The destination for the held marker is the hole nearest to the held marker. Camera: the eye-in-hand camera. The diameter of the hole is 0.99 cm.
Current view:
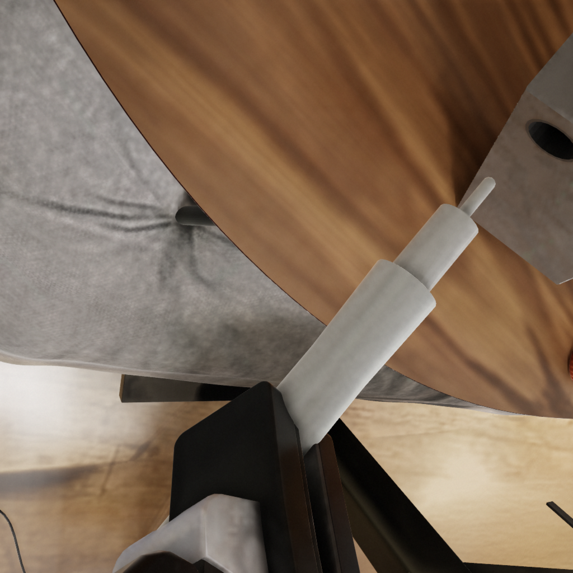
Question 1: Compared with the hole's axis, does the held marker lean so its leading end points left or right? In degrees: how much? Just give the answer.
1 degree left

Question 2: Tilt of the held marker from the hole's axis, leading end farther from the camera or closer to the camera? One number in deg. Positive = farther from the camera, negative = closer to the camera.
+7

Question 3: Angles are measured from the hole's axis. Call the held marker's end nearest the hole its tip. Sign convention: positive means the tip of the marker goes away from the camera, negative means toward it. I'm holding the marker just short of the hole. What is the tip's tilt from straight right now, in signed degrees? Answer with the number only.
7
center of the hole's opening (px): (551, 140)
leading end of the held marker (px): (492, 179)
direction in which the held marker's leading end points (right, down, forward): [0.65, -0.75, 0.13]
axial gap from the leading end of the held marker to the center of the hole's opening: 12 mm
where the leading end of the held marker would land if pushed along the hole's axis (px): (535, 128)
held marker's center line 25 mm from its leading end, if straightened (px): (403, 283)
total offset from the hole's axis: 4 mm
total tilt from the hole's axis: 7 degrees
